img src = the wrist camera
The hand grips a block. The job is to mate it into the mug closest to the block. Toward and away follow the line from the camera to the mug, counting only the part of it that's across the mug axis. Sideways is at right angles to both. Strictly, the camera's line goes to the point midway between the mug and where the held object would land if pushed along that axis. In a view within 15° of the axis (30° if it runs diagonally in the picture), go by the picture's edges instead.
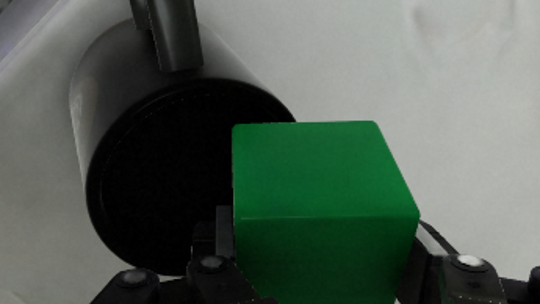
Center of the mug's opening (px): [204, 192]
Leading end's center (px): [299, 177]
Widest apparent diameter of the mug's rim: 208 px
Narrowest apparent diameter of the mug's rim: 166 px
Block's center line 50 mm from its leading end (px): [320, 280]
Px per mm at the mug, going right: 2.6
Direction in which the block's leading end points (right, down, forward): [0.01, -0.62, 0.78]
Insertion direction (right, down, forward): [-0.28, -0.53, 0.80]
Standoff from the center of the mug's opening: 8.9 mm
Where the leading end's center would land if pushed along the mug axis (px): [289, 166]
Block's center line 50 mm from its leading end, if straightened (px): [370, 264]
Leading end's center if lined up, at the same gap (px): [211, 205]
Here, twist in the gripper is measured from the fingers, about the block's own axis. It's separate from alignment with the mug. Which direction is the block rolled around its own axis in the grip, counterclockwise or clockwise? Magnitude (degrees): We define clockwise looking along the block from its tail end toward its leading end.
Counterclockwise, 1°
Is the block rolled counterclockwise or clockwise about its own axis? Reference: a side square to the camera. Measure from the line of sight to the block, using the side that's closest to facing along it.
Clockwise
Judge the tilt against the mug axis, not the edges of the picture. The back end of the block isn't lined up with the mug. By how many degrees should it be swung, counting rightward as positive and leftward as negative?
+17°
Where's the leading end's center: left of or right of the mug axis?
Right
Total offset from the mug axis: 34.7 mm
